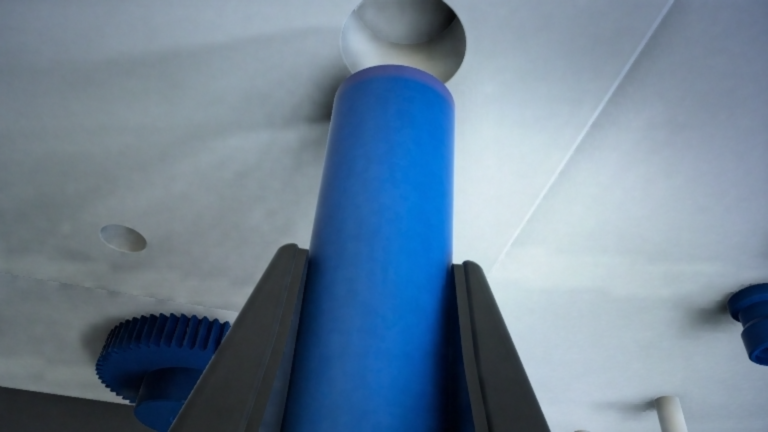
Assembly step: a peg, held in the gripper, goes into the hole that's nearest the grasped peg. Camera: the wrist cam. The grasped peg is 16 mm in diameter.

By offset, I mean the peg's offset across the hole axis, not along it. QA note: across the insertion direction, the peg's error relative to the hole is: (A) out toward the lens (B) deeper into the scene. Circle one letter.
B

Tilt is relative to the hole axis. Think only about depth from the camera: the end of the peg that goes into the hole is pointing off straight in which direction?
Toward the camera

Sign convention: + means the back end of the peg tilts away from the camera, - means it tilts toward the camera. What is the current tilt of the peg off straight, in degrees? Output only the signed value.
+8

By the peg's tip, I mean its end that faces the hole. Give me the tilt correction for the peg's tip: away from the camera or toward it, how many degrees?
Away from the camera, 8°
